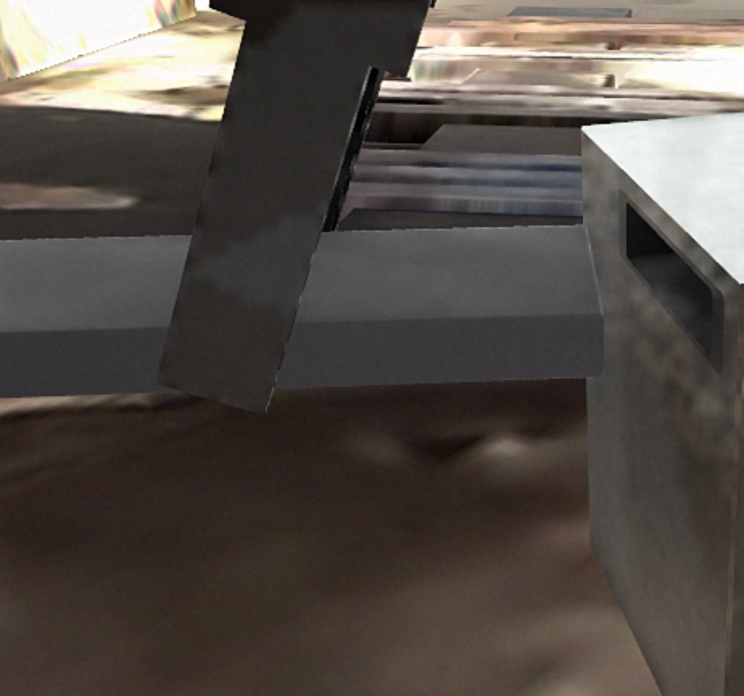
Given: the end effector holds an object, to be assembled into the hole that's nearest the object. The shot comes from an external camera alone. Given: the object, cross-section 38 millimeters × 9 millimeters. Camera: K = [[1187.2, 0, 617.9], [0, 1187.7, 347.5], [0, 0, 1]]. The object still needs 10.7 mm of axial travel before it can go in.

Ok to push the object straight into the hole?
No. Tilt the object's rear end 5 degrees toward the bottom of the picture and 11 degrees toward the viewer, pivoting on its leading end. Shift the object 1.9 mm toward the top of the picture. Then push it straight in.
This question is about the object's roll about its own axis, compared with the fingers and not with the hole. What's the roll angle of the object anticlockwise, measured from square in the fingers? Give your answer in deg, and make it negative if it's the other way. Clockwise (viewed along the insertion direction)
0
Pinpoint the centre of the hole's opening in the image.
[664, 272]
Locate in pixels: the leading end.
[595, 294]
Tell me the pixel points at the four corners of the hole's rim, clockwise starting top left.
[626, 200], [712, 290], [710, 357], [626, 257]
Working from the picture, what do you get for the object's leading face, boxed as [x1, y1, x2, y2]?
[587, 223, 605, 379]
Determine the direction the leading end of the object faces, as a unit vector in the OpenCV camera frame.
[1.00, -0.03, 0.08]
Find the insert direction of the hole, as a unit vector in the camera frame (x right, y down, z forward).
[0.96, -0.13, 0.26]
